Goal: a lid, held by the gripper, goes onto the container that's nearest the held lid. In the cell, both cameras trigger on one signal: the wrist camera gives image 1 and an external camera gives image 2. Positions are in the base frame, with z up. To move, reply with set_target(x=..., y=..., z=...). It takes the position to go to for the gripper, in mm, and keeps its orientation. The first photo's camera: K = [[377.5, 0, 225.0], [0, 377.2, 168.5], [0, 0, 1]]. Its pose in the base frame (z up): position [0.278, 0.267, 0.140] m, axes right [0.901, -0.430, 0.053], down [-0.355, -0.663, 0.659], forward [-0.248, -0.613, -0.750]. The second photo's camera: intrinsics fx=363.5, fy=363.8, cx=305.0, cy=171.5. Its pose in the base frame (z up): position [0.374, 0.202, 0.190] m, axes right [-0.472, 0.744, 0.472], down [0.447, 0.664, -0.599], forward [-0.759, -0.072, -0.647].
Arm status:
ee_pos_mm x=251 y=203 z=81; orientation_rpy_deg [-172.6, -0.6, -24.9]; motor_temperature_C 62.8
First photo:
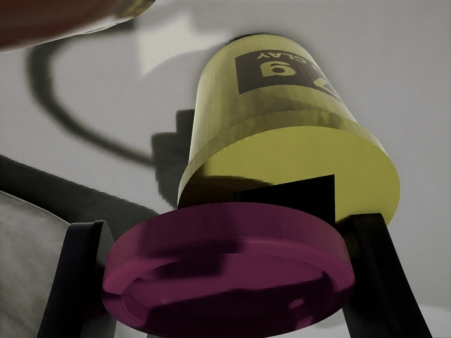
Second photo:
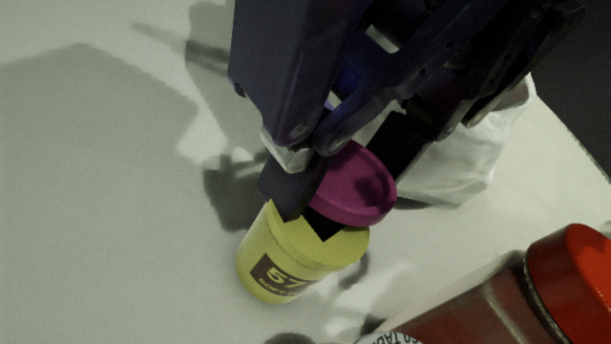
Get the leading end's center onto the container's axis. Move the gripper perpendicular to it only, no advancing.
set_target(x=267, y=208, z=81)
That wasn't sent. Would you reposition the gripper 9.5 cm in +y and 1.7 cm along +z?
set_target(x=251, y=298, z=98)
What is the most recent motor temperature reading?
62.8 C
